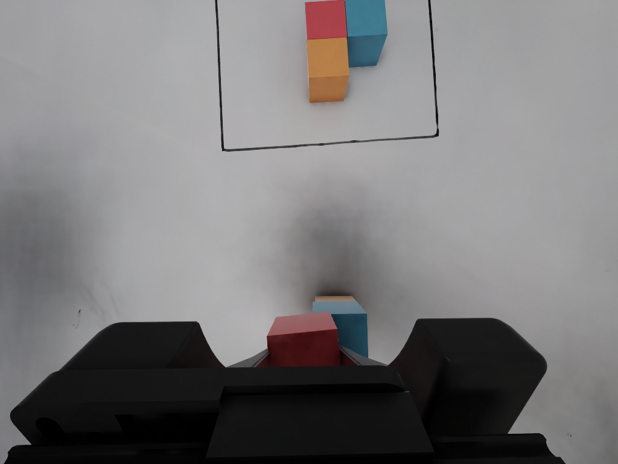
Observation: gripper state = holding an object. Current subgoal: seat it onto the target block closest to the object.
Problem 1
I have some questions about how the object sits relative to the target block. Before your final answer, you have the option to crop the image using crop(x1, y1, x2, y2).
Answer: crop(220, 220, 460, 460)
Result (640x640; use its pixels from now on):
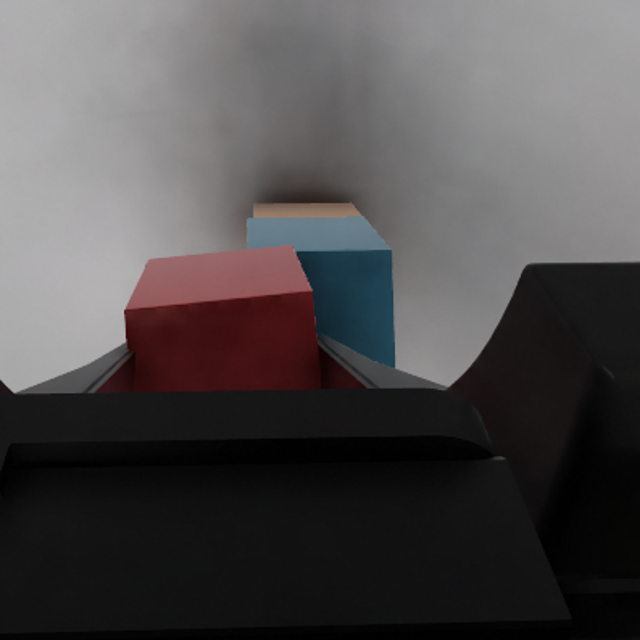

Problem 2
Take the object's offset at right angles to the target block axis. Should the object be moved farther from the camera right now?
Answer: Yes

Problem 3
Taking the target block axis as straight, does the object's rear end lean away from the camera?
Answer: No

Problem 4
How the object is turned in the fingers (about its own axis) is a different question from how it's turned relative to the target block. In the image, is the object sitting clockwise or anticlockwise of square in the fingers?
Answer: anticlockwise

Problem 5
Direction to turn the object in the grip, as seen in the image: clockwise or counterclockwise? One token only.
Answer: clockwise

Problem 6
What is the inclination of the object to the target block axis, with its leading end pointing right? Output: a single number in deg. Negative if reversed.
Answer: -2

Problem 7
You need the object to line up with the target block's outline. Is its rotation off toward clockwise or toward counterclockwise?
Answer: It's off toward counterclockwise.

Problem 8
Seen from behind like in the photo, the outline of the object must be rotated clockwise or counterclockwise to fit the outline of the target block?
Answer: clockwise
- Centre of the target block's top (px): (321, 325)
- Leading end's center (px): (227, 326)
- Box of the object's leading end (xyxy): [148, 244, 307, 411]
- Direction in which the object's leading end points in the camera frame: [-0.02, 0.10, 0.99]
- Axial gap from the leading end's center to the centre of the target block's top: 2 mm
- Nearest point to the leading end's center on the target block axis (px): (322, 327)
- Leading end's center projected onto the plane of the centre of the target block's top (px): (227, 324)
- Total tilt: 3 deg
